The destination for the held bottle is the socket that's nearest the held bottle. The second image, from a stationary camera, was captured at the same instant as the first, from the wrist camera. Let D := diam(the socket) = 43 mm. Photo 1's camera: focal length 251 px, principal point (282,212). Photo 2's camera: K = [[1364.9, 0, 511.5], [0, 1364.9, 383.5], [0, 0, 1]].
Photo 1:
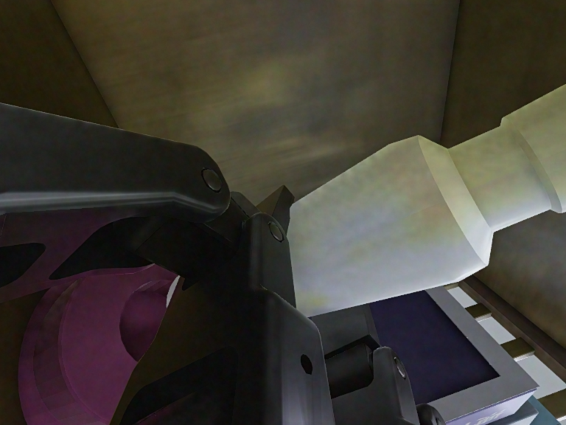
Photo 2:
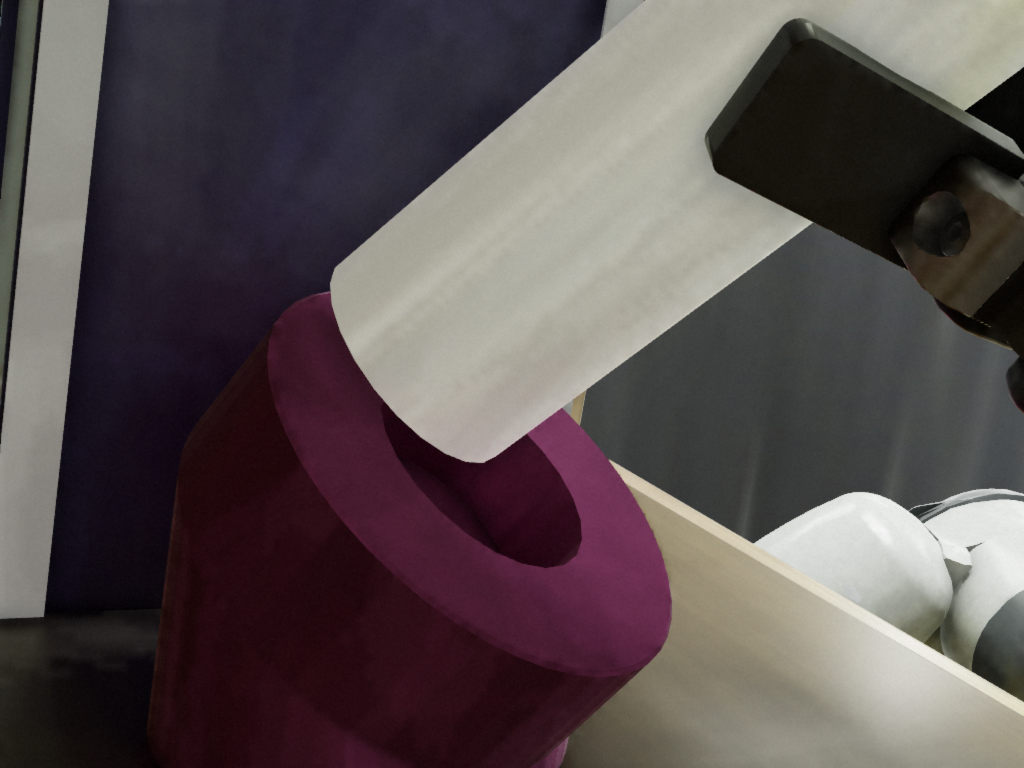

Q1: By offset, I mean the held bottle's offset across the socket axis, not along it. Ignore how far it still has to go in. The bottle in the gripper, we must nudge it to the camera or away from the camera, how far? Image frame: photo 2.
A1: To the camera, 1.1 mm.
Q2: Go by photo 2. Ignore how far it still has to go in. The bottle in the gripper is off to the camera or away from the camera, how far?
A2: Away from the camera, 1.1 mm.
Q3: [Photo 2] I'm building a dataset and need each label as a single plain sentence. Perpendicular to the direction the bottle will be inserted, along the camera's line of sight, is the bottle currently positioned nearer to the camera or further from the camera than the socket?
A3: It is positioned further from the camera.
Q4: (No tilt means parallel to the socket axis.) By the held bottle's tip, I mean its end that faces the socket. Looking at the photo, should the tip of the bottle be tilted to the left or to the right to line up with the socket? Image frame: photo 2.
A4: To the right.
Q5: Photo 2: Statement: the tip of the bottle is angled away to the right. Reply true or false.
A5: false
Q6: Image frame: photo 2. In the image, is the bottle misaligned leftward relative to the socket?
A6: Yes
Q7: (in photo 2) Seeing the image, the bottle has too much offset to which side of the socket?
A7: The left
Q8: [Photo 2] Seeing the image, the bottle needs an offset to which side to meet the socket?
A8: The right
